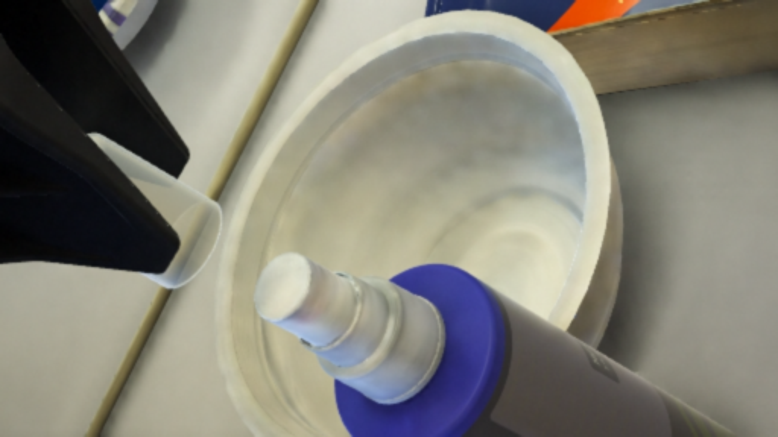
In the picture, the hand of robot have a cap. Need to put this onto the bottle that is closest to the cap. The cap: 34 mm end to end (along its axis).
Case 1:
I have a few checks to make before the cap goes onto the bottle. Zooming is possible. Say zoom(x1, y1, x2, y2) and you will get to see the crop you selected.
zoom(110, 80, 390, 360)
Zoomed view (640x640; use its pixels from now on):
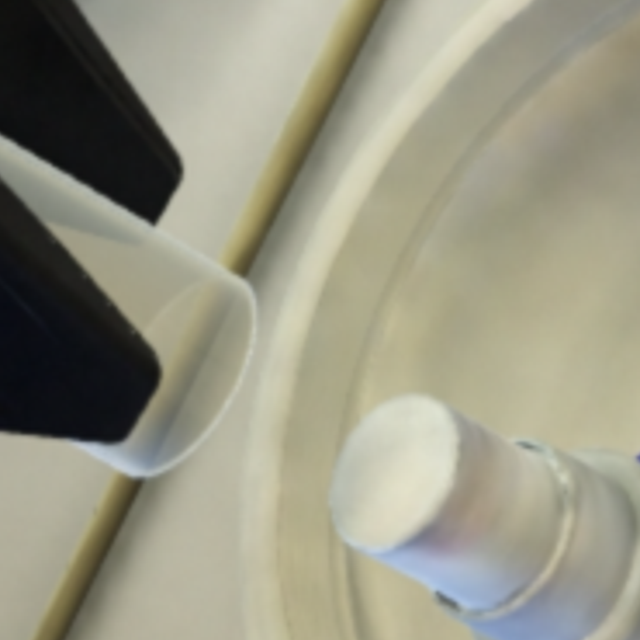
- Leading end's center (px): [182, 375]
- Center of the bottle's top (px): [389, 469]
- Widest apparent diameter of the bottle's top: 171 px
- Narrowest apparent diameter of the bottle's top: 114 px
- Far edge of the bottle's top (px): [339, 442]
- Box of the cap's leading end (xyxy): [108, 274, 258, 477]
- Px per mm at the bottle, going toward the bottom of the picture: 9.8
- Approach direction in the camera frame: [0.61, 0.37, 0.70]
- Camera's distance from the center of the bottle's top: 49.4 cm
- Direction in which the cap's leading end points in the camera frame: [0.71, 0.45, 0.55]
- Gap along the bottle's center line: 29 mm
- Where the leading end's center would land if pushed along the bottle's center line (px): [374, 478]
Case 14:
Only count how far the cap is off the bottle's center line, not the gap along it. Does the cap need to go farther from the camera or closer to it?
Closer to the camera, by 1 mm.
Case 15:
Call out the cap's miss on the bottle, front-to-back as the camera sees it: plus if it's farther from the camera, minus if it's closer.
+1 mm
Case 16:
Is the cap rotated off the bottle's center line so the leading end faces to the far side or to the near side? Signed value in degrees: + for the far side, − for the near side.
-11
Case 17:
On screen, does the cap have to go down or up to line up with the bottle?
Up
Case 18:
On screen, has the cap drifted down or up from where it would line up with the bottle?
Down
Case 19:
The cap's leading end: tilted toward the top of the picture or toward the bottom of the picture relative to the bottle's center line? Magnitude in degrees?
Down, 2 deg
